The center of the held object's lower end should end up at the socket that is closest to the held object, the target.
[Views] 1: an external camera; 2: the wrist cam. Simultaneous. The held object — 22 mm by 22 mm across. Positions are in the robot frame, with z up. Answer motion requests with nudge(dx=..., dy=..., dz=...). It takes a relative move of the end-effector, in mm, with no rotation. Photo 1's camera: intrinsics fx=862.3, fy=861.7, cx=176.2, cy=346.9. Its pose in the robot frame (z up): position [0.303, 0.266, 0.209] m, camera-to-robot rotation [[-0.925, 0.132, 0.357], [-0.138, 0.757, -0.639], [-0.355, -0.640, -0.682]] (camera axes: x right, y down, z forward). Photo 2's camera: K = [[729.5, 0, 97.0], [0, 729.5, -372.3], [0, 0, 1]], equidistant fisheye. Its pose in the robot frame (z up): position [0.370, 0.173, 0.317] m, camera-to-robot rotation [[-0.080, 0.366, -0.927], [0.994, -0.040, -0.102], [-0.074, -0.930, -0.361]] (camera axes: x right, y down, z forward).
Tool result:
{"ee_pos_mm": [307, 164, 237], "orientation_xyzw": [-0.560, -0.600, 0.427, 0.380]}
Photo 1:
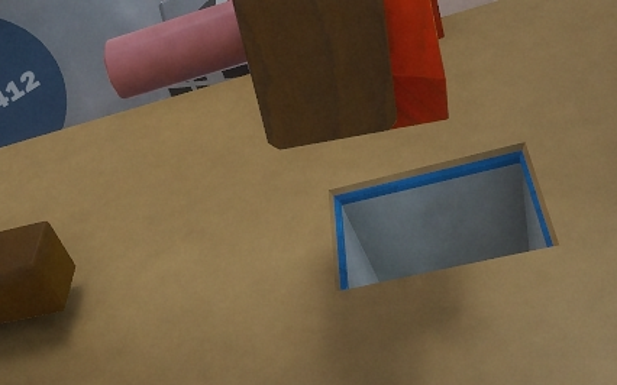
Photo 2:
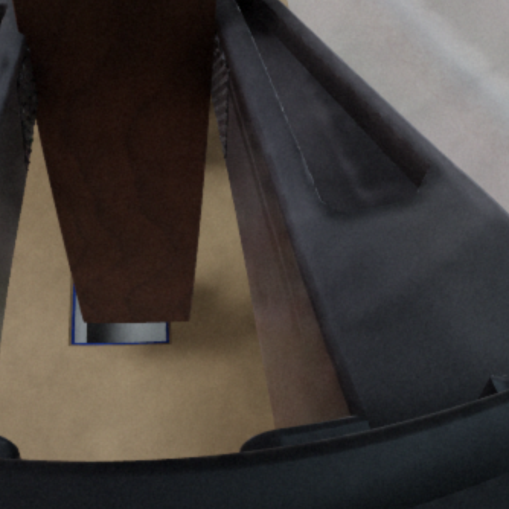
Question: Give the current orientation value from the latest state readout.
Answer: [-0.560, -0.600, 0.427, 0.380]

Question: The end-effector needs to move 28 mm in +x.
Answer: nudge(dx=28, dy=0, dz=0)
